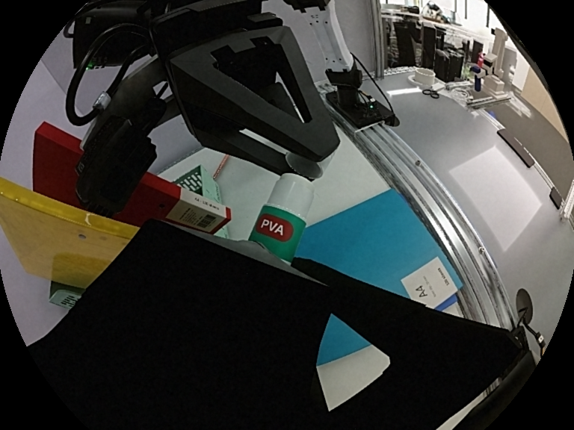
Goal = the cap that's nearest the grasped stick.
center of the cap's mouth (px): [303, 165]
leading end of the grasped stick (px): [298, 182]
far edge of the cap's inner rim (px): [298, 173]
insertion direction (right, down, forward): [0.50, -0.82, 0.28]
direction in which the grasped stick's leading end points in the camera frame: [0.37, -0.90, 0.22]
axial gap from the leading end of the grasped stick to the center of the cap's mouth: 10.0 mm
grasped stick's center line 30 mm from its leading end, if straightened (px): [260, 241]
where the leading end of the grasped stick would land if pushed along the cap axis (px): [308, 165]
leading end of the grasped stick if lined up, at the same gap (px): [293, 181]
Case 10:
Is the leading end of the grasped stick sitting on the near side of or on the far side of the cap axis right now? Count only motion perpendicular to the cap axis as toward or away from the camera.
near side
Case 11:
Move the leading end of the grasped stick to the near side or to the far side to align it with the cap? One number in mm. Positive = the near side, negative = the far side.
-2.3
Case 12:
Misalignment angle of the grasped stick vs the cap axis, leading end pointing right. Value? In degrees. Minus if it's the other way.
-9.0
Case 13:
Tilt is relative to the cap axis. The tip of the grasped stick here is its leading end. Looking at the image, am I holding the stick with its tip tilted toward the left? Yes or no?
Yes
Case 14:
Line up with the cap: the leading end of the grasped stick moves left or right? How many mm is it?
left, 1.9 mm
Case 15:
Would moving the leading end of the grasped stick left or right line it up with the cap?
left
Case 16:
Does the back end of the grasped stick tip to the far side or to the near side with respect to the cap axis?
far side
